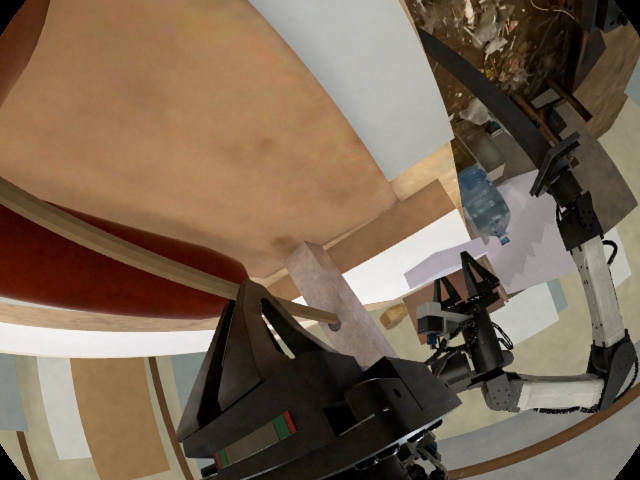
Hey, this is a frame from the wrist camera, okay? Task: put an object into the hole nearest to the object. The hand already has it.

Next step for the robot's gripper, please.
Tilt the object's back end 12.6° toward the bottom of the picture, pivoting on its leading end. Move the object 4.4 mm toward the bottom of the picture and 6.2 mm to the far side. Then guide it straight in.
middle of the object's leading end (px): x=333, y=318
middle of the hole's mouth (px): x=334, y=324
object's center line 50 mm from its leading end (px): x=290, y=308
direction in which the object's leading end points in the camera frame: [0.58, 0.37, 0.73]
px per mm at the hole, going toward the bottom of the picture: 1.2
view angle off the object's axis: 33.5°
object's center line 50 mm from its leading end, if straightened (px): x=292, y=325
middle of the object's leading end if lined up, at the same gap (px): x=327, y=325
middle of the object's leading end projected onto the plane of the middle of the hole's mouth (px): x=340, y=317
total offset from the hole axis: 7.6 mm
